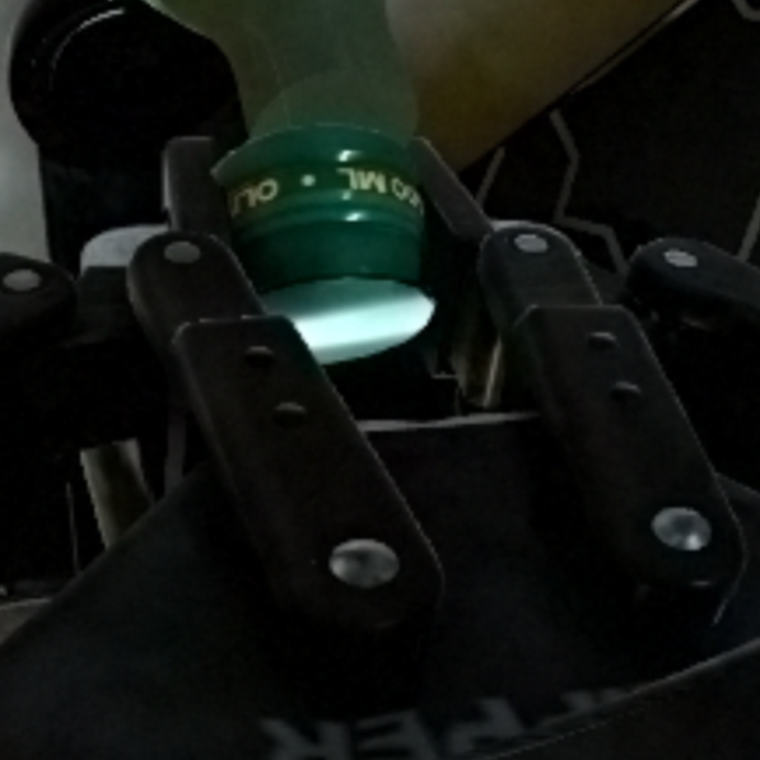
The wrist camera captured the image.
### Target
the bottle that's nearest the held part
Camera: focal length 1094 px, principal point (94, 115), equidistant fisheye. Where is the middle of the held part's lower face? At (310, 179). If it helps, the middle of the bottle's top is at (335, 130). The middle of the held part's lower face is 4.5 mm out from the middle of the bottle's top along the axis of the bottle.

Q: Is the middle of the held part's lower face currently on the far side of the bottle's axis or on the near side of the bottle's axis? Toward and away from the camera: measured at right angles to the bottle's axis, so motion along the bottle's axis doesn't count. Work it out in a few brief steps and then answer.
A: Leading end at (310, 179), bottle at (335, 130)
Gap along the axis ≈ 4.5 mm
Pushed straight on, it lands at (304, 155)
Its miss has a component of 15.9 px to the far side
Scale that way ≈ 4.38 px/mm
Offset = 15.9 / 4.38 = 3.6 mm
So: Far side

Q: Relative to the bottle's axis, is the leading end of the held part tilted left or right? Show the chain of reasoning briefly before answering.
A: Leading end at (310, 179)
20 mm back along its center line: (325, 304)
If it were straight, that would be at (338, 291)
The difference has a component of 16.1 px left
At about 7.36 px/mm, that's 16.1 / 7.36 = 2.2 mm
Its rear end leans asin(2.2 / 20) = 6° that way, so its leading end points right
So: Right

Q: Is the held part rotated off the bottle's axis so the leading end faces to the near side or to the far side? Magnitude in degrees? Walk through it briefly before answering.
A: If it were straight, the held part would be seen about 52° from end-on
It's seen about 60° from end-on
Its rear end leans 60 - 52 = 8° to the far side, so its leading end points to the near side
So: 8° to the near side
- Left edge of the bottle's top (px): (251, 154)
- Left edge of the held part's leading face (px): (207, 197)
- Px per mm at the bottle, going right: 6.8
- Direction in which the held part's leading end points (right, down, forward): [0.00, -0.82, 0.57]
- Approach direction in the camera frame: [-0.07, -0.72, 0.69]
